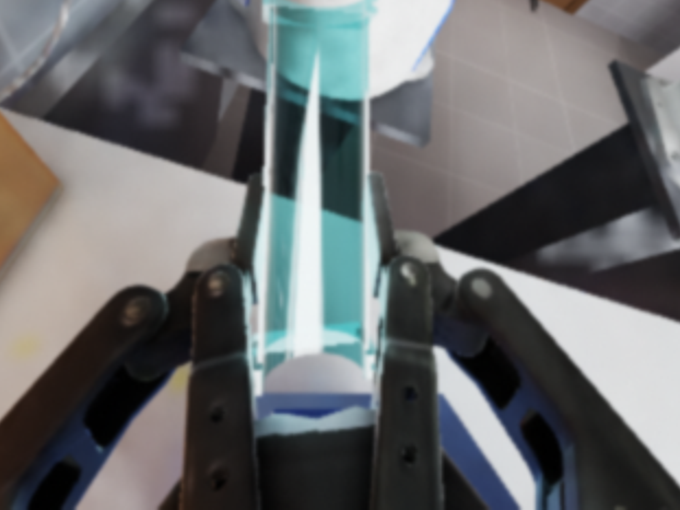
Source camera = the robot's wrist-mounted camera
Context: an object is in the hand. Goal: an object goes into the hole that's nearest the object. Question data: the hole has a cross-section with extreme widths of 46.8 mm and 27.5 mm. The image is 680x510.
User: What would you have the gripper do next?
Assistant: Swing the object's tail end 11 degrees to the right, pivoting on its leading end. Twist it 4 degrees anticlockwise, as seen from its tail end. Move the object 15.2 mm to the right and 2.4 mm nearer to the camera. Then push it straight in.
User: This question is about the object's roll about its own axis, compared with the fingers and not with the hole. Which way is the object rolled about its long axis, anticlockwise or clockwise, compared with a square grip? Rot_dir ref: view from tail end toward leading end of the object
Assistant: Anticlockwise
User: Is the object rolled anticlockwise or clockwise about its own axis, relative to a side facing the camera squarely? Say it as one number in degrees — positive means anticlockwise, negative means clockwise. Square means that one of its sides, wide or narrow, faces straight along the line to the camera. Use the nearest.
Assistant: 6
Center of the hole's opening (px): [342, 438]
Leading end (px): [311, 366]
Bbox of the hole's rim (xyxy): [271, 408, 420, 480]
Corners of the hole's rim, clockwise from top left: [271, 409], [390, 408], [420, 471], [276, 480]
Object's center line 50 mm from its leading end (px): [314, 221]
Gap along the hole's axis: 18.9 mm
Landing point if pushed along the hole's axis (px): [300, 422]
